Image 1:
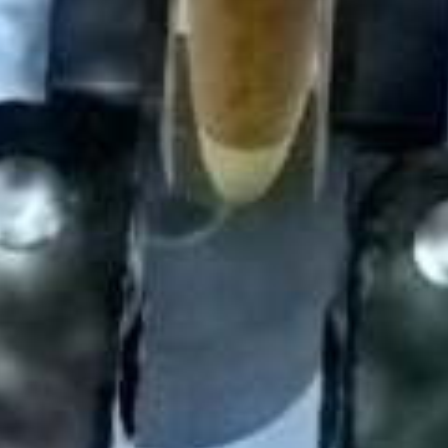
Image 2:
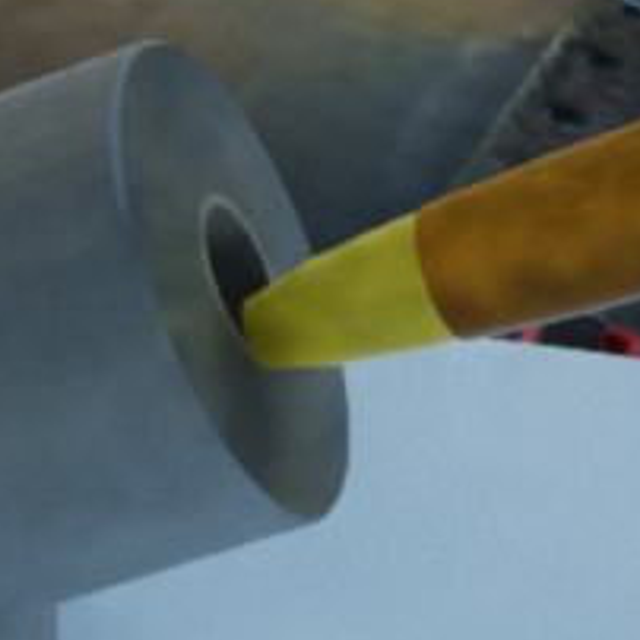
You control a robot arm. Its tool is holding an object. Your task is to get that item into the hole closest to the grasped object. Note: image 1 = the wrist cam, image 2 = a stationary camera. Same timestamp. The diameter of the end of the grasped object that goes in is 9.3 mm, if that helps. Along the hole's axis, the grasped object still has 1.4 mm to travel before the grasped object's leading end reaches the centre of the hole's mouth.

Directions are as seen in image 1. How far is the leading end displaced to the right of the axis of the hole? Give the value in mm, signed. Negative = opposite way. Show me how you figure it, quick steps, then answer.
Leading end at (241, 182), hole at (168, 185)
Gap along the axis ≈ 1.4 mm
Pushed straight in, it lands at (241, 189)
Its miss has a component of 72.7 px right
Scale that way ≈ 10.14 px/mm
Offset = 72.7 / 10.14 = 7.2 mm
=> 7.2
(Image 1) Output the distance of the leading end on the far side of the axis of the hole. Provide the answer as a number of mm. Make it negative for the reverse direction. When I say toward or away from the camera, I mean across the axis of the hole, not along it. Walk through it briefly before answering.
Image 1: leading end at (241, 182), hole at (168, 185)
Image 2: leading end at (252, 336), hole at (242, 281)
Let g be the gap along the axis, d the offset away from image 1's camera, and s the offset to the right in image 1
s ≈ 7.2 mm
In image 1 it looks 0.0 mm out along the axis: 0.48 g + 0.87 d - 0.04 s = 0.0
In image 2 it looks -0.7 mm out along the axis: 0.95 g + 0.19 d - 0.26 s = -0.7
Solving: g = 1.3 mm, d = -0.4 mm
=> -0.4
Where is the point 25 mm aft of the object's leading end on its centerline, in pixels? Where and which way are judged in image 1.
(251, 41)
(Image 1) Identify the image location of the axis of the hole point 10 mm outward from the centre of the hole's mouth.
(166, 133)
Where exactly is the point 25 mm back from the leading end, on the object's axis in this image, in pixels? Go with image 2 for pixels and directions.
(579, 230)
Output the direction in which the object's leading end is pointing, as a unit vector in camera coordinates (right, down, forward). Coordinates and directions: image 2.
[-0.94, 0.28, 0.21]
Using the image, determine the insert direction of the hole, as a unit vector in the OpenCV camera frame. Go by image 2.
[-0.94, 0.29, 0.20]
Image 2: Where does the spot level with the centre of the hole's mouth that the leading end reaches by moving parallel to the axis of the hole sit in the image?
(235, 342)
